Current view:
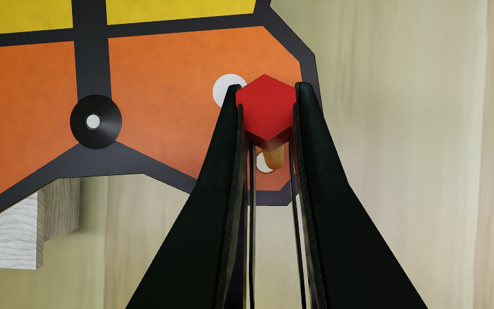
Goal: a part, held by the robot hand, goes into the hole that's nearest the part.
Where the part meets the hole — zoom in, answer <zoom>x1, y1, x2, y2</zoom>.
<zoom>220, 100, 320, 200</zoom>
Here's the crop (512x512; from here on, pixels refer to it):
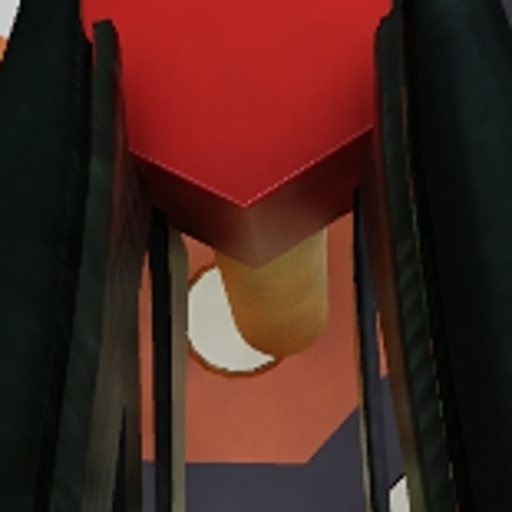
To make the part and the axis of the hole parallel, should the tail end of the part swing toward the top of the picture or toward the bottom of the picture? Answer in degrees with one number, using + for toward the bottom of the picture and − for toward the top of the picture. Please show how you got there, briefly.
Leading end at (281, 313)
50 mm back along its center line: (260, 182)
If it were straight, that would be at (282, 337)
The difference has a component of 154.7 px toward the top of the picture
At about 16.04 px/mm, that's 154.7 / 16.04 = 9.6 mm
Its tail end leans asin(9.6 / 50) = 11° that way, so its leading end points toward the bottom of the picture
Answer: 11
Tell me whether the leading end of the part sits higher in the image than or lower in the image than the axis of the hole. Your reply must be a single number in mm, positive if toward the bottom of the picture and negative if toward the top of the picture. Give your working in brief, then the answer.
Leading end at (281, 313), hole at (237, 317)
Gap along the axis ≈ 3.7 mm
Pushed straight in, it lands at (280, 312)
Its miss has a component of 5.7 px toward the top of the picture
Scale that way ≈ 11.52 px/mm
Offset = 5.7 / 11.52 = 0.5 mm
Answer: -0.5
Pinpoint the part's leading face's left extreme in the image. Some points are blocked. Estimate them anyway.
(233, 313)
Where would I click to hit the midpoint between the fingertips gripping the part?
(240, 2)
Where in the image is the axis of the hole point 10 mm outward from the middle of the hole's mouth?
(235, 321)
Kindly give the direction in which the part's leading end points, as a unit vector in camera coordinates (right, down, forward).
[0.09, 0.18, 0.98]
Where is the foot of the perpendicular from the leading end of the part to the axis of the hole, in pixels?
(236, 319)
